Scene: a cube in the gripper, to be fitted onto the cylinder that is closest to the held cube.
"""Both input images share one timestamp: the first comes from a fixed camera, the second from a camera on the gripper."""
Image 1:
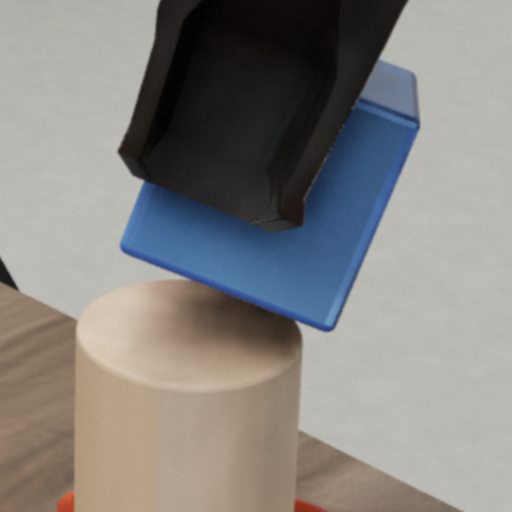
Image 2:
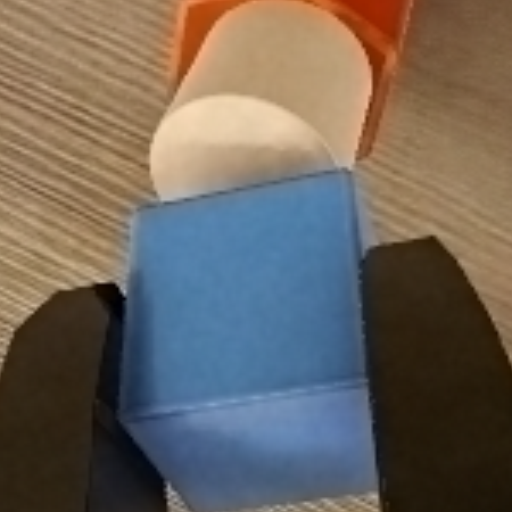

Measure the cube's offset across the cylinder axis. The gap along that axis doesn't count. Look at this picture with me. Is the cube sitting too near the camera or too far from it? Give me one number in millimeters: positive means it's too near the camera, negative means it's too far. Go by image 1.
-3.9 mm
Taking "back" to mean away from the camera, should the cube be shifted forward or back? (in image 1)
forward
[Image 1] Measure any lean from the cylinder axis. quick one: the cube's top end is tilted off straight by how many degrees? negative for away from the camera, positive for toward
-10°
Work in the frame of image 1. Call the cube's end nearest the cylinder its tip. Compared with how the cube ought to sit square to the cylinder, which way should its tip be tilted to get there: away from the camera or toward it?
Away from the camera
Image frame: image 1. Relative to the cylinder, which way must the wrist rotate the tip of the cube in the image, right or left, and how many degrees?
Right, 18 degrees
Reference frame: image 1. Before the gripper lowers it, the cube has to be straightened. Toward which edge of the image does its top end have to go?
Left
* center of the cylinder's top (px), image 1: (188, 329)
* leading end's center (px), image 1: (230, 261)
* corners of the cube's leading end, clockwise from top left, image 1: (139, 192), (336, 269), (333, 338), (116, 252)
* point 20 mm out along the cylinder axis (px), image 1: (194, 189)
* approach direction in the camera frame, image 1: [0.03, 0.92, 0.39]
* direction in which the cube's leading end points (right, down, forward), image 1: [-0.31, 0.91, 0.28]
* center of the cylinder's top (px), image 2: (243, 181)
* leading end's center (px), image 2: (266, 244)
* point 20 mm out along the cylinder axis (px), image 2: (204, 279)
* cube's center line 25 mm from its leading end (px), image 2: (274, 424)
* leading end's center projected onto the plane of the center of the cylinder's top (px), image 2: (279, 206)
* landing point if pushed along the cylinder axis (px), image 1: (228, 317)
